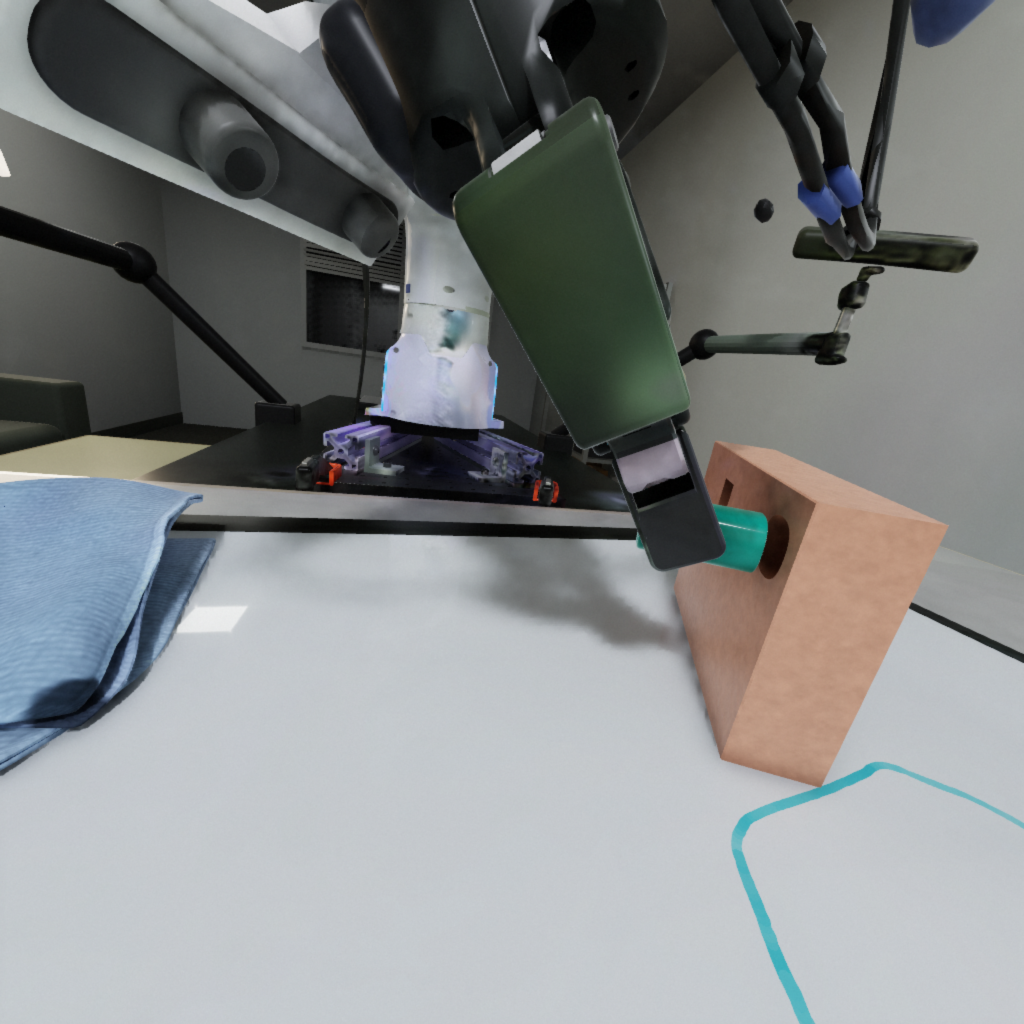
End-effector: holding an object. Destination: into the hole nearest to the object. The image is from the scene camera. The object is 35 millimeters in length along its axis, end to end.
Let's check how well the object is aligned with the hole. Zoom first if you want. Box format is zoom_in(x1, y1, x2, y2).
zoom_in(710, 490, 840, 620)
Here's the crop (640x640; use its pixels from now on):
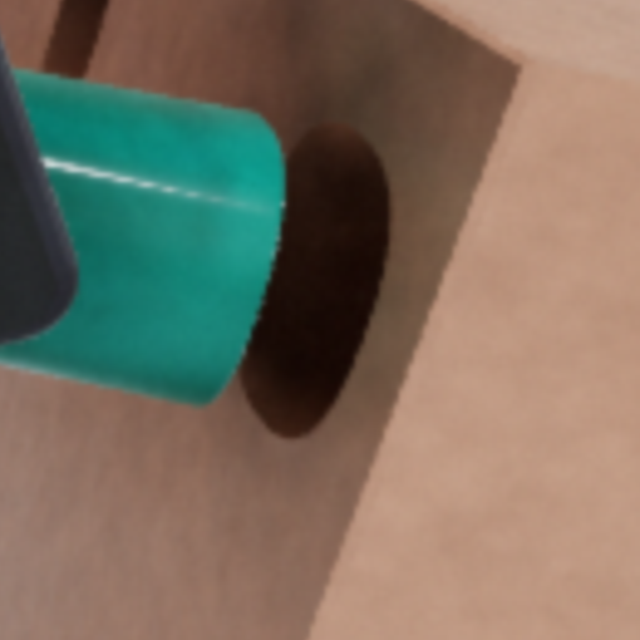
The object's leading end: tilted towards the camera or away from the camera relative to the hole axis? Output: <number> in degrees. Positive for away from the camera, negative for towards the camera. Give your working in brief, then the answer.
Leading end at (228, 259)
10 mm back along its center line: (57, 225)
If it were straight, that would be at (60, 226)
The difference has a component of 4.0 px away from the camera
At about 4.79 px/mm, that's 4.0 / 4.79 = 0.8 mm
Its rear end leans asin(0.8 / 10) = 5° that way, so its leading end points towards the camera
Final answer: -5
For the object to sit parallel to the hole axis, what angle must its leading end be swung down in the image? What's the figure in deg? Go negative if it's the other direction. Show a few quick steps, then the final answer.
Leading end at (228, 259)
10 mm back along its center line: (57, 225)
If it were straight, that would be at (60, 226)
The difference has a component of 0.9 px up in the image
At about 15.7 px/mm, that's 0.9 / 15.7 = 0.1 mm
Its rear end leans asin(0.1 / 10) = 1° that way, so its leading end points down in the image
Final answer: -1
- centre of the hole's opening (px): (307, 278)
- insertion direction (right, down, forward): [0.97, 0.19, -0.18]
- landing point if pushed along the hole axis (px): (295, 272)
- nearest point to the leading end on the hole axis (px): (239, 265)
